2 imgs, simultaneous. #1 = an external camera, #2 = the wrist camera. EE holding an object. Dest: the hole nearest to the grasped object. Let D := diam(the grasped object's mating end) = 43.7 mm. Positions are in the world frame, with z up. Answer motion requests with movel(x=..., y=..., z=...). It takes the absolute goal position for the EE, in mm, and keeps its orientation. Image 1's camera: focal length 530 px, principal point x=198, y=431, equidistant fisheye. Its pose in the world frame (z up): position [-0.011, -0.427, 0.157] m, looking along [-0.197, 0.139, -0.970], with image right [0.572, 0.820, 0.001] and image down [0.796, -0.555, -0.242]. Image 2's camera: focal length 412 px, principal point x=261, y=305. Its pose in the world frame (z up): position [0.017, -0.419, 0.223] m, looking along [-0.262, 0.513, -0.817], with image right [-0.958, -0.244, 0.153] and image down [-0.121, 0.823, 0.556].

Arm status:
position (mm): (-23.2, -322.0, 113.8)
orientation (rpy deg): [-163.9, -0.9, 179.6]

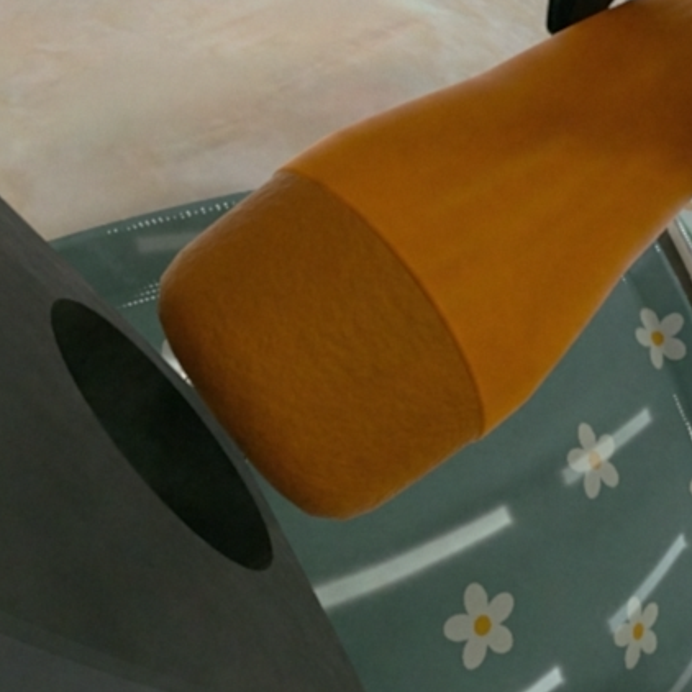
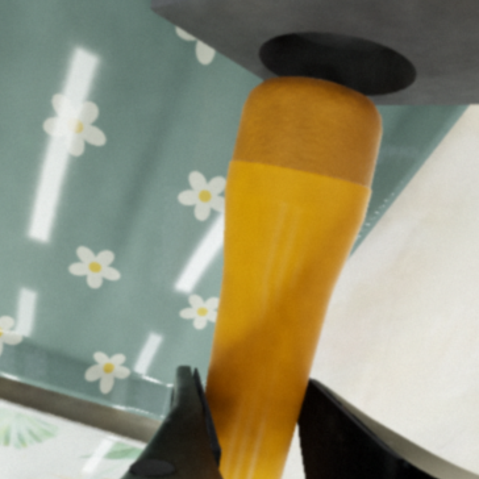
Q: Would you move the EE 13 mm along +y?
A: movel(x=-23.2, y=-309.0, z=113.8)
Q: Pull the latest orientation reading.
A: [-163.9, -0.9, 179.6]
